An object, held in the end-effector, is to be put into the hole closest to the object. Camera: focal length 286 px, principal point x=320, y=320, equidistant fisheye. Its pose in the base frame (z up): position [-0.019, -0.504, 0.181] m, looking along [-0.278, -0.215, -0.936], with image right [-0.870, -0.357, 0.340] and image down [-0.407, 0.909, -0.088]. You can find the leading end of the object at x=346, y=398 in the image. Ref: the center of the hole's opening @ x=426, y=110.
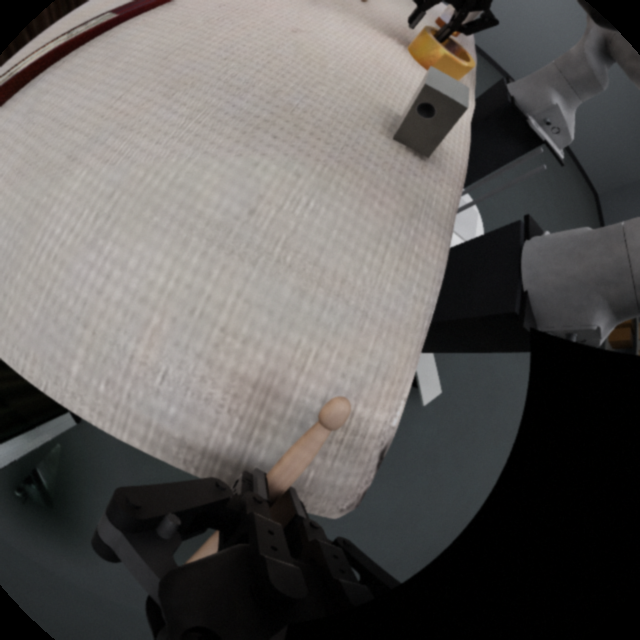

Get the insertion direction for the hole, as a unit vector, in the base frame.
[0.00, -1.00, 0.00]
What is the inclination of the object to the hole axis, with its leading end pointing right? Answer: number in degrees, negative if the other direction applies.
+17
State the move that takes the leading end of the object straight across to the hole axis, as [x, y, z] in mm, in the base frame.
[9.4, 0.0, 2.9]
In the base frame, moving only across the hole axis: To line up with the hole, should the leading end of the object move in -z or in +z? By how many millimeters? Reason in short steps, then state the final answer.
Move right ≈ -7.2 mm, along [-0.90, 0.00, 0.43]
Move away from the camera ≈ -6.7 mm, along [-0.43, 0.00, -0.90]
z: -7.2 × 0.43 + -6.7 × -0.9 = 2.9 mm
=> +z, 2.9 mm
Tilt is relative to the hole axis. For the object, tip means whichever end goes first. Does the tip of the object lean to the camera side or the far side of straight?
It leans to the camera side, by 11°.
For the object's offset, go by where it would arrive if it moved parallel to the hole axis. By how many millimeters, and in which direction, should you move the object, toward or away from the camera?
6.7 mm toward the camera
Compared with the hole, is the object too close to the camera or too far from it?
Too far
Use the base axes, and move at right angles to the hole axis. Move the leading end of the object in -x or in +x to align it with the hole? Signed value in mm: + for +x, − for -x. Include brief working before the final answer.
Move right ≈ -7.2 mm, along [-0.90, 0.00, 0.43]
Move away from the camera ≈ -6.7 mm, along [-0.43, 0.00, -0.90]
x: -7.2 × -0.9 + -6.7 × -0.43 = 9.4 mm
=> +9.4
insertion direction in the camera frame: [0.36, -0.91, 0.22]
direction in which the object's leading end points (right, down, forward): [0.59, -0.80, -0.01]
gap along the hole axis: 237.0 mm
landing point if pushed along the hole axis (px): x=432, y=118
